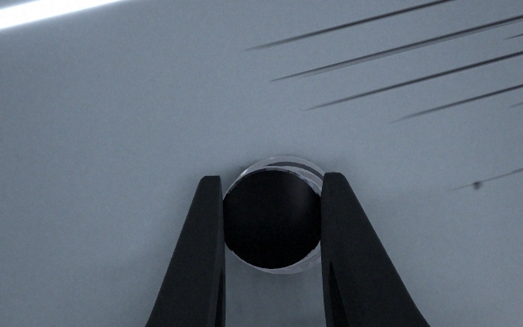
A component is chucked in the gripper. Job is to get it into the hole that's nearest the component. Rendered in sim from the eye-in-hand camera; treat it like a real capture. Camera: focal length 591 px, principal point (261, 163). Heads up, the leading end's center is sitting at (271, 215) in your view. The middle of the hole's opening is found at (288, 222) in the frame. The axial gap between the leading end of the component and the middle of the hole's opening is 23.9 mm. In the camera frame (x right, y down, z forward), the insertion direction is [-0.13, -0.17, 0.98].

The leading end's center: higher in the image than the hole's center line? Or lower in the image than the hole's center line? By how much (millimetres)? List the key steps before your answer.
Leading end at (271, 215), hole at (288, 222)
Gap along the axis ≈ 23.9 mm
Pushed straight in, it lands at (256, 190)
Its miss has a component of 33.9 px up in the image
Scale that way ≈ 4.15 px/mm
Offset = 33.9 / 4.15 = 8.2 mm
Final answer: Higher, 8.2 mm
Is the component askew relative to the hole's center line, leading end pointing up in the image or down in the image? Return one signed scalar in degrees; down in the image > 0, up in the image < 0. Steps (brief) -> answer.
Leading end at (271, 215)
10 mm back along its center line: (274, 230)
If it were straight, that would be at (280, 230)
The difference has a component of 0.5 px down in the image
At about 5.47 px/mm, that's 0.5 / 5.47 = 0.1 mm
Its rear end leans asin(0.1 / 10) = 1° that way, so its leading end points up in the image
Final answer: -1
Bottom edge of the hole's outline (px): (288, 268)
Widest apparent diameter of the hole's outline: 95 px
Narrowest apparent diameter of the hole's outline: 89 px
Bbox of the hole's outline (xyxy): [241, 176, 334, 267]
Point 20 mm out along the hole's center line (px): (306, 248)
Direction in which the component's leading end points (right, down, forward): [-0.02, -0.18, 0.98]
